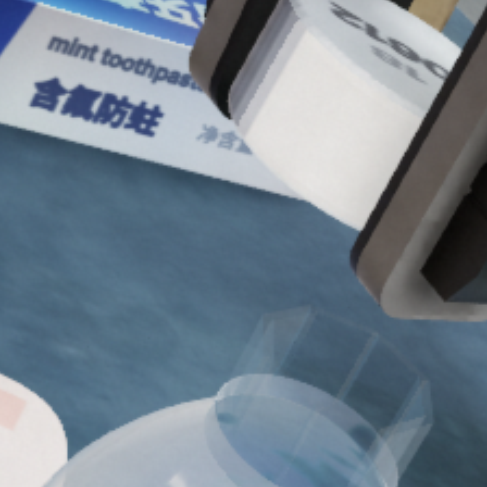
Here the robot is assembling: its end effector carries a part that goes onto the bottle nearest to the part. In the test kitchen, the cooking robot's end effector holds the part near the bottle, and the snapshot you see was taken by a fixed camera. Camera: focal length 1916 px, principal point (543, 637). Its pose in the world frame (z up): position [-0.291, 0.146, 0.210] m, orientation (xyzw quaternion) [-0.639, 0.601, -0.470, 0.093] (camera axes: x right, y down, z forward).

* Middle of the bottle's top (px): (349, 368)
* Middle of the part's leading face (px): (341, 170)
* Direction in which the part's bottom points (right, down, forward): [-0.54, 0.69, 0.47]
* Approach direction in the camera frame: [-0.49, 0.68, 0.54]
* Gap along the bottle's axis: 25.7 mm
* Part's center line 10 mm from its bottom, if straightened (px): (379, 97)
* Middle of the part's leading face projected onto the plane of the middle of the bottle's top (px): (251, 340)
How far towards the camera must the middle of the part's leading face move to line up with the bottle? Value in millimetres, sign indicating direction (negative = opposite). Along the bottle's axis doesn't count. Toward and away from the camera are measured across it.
-6.3
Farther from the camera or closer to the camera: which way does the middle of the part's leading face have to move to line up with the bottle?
Farther
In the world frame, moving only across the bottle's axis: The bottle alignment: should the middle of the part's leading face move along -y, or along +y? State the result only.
-y
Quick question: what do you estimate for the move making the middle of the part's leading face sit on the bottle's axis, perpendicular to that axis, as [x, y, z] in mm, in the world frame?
[1.8, -13.6, 0.0]
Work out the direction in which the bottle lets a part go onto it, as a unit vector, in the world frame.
[0.00, 0.00, -1.00]
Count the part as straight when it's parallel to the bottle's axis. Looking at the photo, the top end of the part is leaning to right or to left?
right
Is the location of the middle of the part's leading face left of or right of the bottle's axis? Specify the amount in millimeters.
12.2 mm left
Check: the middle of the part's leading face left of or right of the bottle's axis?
Left
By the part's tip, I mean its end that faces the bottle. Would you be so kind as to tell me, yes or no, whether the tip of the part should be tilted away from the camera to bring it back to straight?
Yes
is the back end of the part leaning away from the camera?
yes
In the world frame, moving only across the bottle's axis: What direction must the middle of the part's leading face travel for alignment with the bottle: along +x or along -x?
+x
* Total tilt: 5.0°
